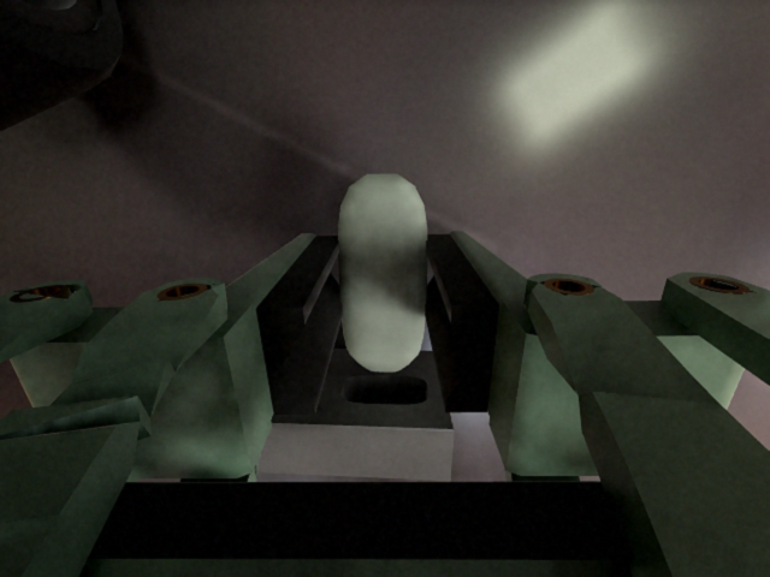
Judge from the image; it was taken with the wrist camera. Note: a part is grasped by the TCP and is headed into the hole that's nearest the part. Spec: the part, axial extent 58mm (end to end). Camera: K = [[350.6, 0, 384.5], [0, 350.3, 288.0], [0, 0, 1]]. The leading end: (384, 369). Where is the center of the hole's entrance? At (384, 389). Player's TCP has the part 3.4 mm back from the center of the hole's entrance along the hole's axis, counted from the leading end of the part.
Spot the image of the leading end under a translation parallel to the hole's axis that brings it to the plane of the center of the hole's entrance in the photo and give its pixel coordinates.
(384, 378)
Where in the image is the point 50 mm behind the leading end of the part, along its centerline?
(382, 205)
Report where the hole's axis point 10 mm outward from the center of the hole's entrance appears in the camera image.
(384, 361)
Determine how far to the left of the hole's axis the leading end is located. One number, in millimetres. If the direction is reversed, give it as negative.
0.1
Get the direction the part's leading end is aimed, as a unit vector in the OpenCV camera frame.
[0.01, 0.96, 0.28]
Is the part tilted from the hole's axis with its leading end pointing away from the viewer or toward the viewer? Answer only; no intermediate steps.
toward
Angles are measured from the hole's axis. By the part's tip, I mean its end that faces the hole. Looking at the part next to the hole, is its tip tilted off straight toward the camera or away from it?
Its tip is tilted off toward the camera.
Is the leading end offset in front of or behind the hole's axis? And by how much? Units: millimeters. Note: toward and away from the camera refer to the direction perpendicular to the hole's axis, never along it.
behind, 5.2 mm
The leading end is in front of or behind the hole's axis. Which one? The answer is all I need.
behind
